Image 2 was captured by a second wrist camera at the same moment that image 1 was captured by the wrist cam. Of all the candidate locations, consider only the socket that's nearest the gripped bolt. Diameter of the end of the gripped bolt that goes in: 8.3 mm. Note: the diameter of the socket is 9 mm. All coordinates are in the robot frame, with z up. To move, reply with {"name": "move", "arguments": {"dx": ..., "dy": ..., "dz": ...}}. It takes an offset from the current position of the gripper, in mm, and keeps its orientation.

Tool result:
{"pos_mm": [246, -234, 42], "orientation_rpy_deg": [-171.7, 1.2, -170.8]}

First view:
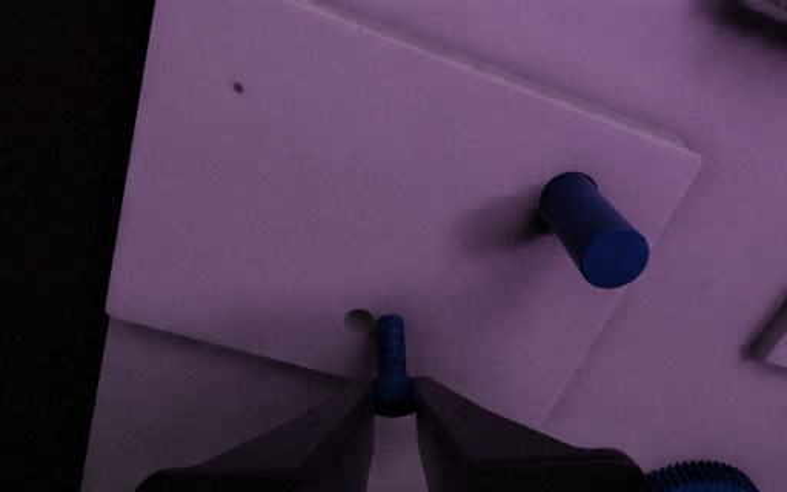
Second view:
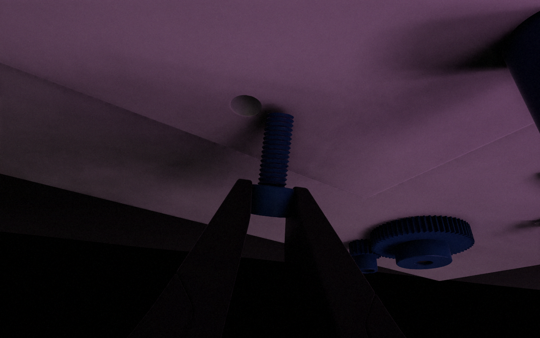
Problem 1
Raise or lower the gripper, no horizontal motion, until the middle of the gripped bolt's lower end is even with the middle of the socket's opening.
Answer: {"name": "move", "arguments": {"dx": 0, "dy": 0, "dz": -3}}
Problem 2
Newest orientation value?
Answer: [-171.7, 1.2, -170.8]
